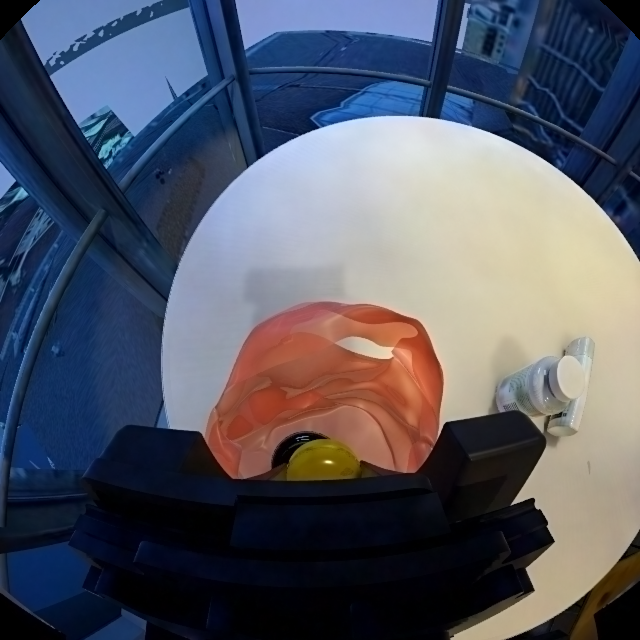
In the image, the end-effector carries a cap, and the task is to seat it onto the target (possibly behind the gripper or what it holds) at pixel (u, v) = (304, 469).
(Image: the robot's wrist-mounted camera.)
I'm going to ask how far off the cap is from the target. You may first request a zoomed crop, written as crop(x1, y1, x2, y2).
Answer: crop(220, 340, 400, 520)
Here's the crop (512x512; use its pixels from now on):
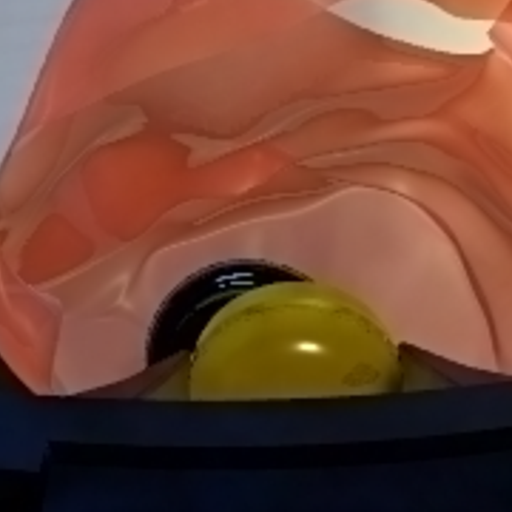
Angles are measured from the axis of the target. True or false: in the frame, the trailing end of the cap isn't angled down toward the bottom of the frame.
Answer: False
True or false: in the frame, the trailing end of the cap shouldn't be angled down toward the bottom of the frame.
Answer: True
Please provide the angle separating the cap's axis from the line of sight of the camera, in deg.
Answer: 25.7
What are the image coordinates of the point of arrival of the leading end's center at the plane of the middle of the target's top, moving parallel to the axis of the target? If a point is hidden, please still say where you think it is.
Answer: [296, 369]
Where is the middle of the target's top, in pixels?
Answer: [240, 369]
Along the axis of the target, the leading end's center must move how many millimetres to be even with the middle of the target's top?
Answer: Can't tell exactly from nearly end-on: roughly 0 to 18 mm. A look from the side would help.
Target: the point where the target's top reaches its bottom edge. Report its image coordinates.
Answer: [240, 441]
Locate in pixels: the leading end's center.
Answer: [295, 375]
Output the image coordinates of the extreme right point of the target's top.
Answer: [317, 369]
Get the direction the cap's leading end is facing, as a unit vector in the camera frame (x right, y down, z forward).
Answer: [0.00, 0.07, 1.00]
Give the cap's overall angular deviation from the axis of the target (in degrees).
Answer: 20.0
